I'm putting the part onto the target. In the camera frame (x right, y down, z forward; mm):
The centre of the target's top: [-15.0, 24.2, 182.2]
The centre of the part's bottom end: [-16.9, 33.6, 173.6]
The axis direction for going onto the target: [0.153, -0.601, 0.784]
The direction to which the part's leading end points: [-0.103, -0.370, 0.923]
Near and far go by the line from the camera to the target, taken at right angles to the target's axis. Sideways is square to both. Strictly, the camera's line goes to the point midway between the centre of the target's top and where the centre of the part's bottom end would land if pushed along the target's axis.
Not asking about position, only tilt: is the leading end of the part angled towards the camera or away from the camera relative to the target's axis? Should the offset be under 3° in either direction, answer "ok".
Away
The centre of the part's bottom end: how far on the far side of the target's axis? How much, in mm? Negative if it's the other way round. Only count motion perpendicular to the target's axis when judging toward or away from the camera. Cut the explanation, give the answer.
2
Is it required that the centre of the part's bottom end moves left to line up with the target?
Yes
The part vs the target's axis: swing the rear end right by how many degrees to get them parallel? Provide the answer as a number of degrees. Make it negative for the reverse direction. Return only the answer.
-10
